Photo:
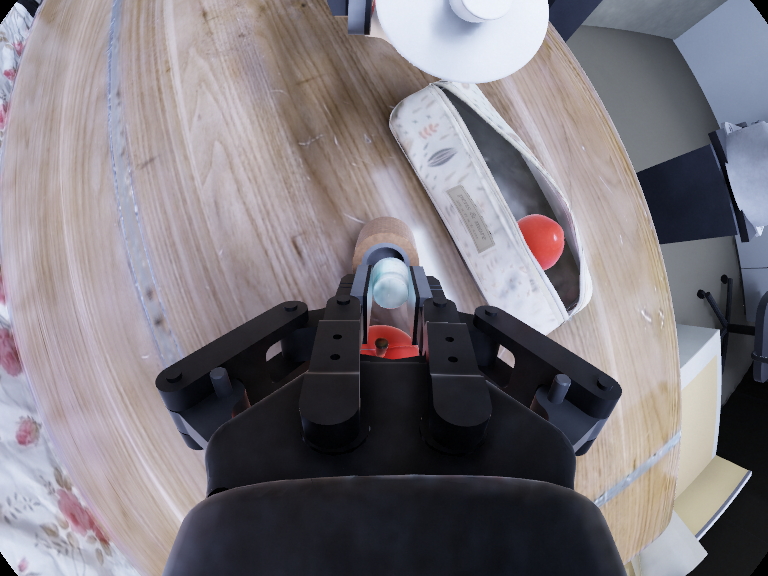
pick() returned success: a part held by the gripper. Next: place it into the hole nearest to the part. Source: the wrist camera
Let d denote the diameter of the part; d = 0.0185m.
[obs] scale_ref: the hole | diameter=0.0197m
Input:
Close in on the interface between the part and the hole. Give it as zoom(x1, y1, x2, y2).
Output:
zoom(340, 200, 440, 300)
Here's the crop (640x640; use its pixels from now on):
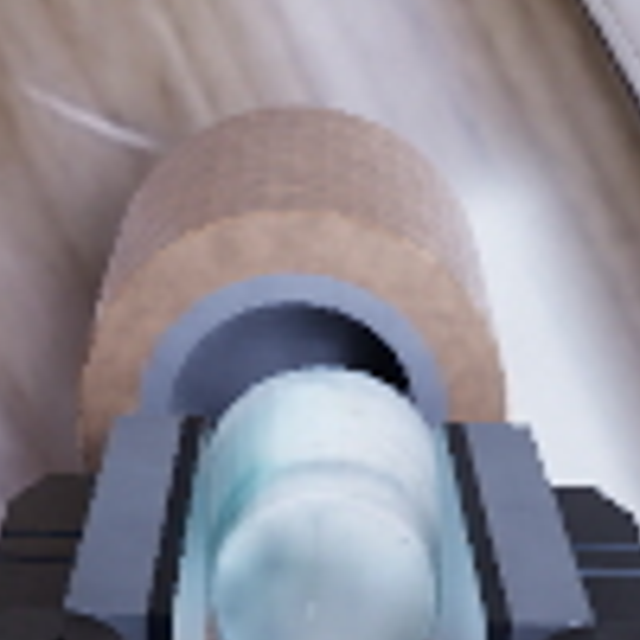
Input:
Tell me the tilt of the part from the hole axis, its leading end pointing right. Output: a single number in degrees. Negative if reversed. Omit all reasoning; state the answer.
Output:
0
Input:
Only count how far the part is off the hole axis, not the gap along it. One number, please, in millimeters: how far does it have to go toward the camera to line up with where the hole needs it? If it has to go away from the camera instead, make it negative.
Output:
+3.0 mm
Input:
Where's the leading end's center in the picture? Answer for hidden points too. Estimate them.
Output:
(322, 478)
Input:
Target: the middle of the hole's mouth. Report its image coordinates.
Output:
(292, 419)
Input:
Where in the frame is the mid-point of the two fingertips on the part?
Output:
(319, 573)
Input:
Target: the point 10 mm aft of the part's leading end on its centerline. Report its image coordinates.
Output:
(323, 536)
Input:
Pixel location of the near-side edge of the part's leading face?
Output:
(324, 368)
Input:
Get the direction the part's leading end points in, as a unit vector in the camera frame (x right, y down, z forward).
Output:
[0.01, -0.46, 0.89]
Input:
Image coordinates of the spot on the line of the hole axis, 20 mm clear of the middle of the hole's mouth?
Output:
(288, 532)
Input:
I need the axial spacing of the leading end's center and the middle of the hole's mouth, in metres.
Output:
0.0045 m
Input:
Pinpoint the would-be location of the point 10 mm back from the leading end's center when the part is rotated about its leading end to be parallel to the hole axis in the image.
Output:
(322, 536)
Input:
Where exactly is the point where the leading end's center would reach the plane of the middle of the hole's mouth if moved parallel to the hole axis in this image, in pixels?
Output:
(322, 454)
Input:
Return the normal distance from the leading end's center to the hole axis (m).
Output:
0.0039 m
